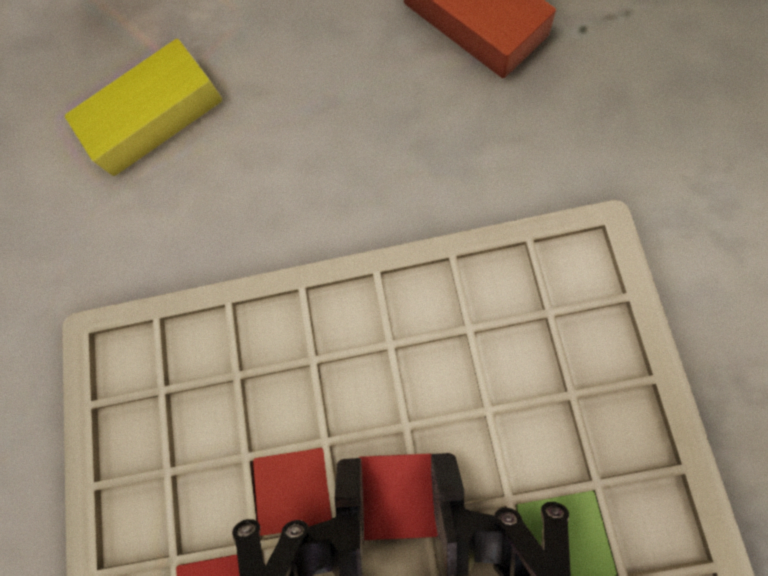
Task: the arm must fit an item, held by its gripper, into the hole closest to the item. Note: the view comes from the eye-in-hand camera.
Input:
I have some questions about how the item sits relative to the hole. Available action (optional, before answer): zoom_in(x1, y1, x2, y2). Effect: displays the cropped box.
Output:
zoom_in(320, 356, 540, 576)
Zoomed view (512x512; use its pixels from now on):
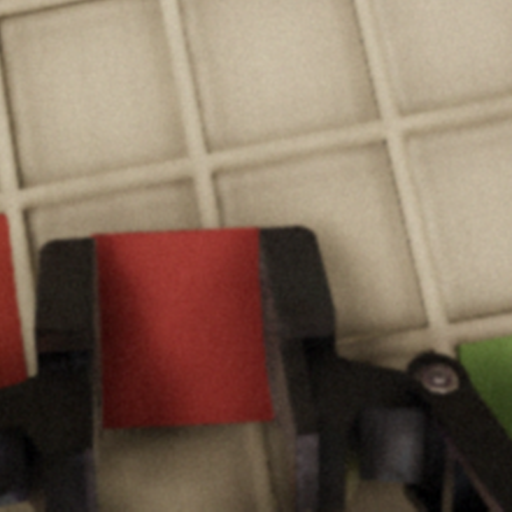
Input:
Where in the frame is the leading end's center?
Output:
(180, 322)
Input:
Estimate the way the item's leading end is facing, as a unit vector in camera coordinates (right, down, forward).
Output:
[-0.01, 0.26, 0.97]
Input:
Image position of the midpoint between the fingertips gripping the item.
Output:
(179, 294)
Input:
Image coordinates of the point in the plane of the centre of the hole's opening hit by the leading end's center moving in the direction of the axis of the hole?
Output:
(181, 320)
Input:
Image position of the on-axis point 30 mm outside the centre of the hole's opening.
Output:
(91, 312)
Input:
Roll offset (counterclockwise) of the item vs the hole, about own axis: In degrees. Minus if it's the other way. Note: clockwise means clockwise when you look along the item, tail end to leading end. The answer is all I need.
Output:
-8
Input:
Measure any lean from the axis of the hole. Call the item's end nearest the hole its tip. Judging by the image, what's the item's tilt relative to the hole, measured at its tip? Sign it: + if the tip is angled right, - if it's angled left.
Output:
-7°
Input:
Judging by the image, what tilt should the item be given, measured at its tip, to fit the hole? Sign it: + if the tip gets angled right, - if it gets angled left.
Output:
7°
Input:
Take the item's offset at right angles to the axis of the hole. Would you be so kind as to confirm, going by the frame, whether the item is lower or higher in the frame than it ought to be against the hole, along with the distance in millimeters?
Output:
Lower, 4.9 mm
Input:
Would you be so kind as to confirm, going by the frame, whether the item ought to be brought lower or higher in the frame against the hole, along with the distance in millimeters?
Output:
Higher, 4.9 mm
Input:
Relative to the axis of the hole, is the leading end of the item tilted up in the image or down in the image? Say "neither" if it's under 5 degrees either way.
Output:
neither
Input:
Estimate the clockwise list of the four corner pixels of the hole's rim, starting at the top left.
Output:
(20, 208), (193, 175), (229, 364), (49, 397)
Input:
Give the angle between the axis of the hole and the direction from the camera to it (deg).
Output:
10 degrees
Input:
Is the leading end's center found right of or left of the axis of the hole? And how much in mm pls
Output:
right, 8.6 mm
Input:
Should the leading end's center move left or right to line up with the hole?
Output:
left
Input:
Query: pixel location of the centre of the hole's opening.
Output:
(122, 284)
